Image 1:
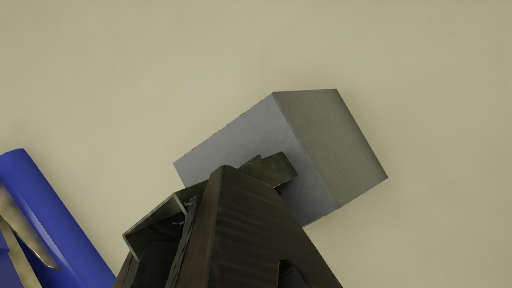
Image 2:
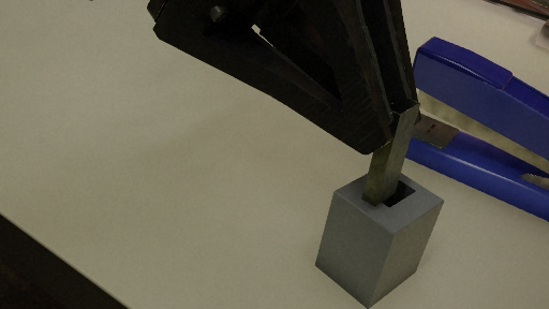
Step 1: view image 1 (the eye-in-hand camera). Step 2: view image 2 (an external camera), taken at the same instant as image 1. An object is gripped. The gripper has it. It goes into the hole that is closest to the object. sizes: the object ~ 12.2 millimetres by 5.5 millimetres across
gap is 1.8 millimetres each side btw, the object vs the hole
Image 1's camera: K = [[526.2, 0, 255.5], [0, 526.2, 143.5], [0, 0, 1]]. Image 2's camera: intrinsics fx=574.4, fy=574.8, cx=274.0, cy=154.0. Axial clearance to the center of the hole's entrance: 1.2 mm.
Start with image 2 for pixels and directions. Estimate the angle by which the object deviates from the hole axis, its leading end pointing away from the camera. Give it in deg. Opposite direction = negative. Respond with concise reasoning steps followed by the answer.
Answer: Leading end at (378, 196)
30 mm back along its center line: (399, 117)
If it were straight, that would be at (403, 119)
The difference has a component of 1.1 px further from the camera
At about 1.57 px/mm, that's 1.1 / 1.57 = 0.7 mm
Its tail end leans asin(0.7 / 30) = 1° that way, so its leading end points nearer to the camera
=> -1

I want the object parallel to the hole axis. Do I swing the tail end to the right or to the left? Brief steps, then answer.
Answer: Leading end at (378, 196)
30 mm back along its center line: (399, 117)
If it were straight, that would be at (403, 119)
The difference has a component of 3.8 px to the left
At about 3.37 px/mm, that's 3.8 / 3.37 = 1.1 mm
Its tail end leans asin(1.1 / 30) = 2° that way, so its leading end points to the right
=> Right

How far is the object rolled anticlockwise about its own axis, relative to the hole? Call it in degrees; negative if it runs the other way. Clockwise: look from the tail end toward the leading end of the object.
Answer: 4

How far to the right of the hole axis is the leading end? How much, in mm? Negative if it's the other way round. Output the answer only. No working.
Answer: -4.0

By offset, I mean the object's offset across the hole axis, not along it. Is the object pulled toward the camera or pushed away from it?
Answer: pulled

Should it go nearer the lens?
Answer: No

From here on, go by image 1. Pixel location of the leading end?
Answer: (267, 179)

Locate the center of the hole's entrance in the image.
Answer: (241, 191)

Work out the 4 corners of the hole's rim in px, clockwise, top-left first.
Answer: (203, 189), (259, 153), (281, 194), (223, 228)

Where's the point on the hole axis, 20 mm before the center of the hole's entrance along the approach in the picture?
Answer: (181, 214)

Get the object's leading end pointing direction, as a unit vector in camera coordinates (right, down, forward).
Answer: [0.47, -0.15, 0.87]

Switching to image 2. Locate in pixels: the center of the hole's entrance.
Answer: (392, 192)

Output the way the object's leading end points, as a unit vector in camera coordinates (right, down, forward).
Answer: [-0.12, 0.84, 0.54]

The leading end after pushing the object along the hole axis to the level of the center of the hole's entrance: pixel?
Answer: (377, 198)

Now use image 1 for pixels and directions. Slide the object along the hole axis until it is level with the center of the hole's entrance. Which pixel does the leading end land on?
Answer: (270, 178)
